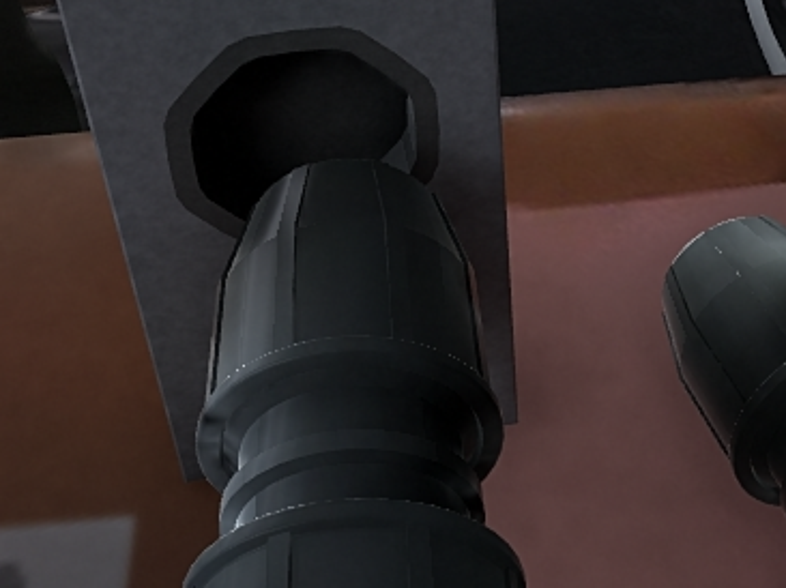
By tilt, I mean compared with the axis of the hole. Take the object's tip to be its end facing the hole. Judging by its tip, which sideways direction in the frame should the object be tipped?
Left
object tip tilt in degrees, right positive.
5
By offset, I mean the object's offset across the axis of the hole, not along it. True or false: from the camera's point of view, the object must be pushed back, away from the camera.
False
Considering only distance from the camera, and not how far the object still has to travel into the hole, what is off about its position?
It is too far from the camera
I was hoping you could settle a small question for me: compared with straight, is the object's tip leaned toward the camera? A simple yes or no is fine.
Yes
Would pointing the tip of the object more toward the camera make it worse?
Yes
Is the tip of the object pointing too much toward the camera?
Yes
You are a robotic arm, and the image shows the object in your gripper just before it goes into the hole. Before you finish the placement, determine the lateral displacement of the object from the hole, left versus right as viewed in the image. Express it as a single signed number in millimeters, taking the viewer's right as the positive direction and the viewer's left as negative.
+5.6 mm
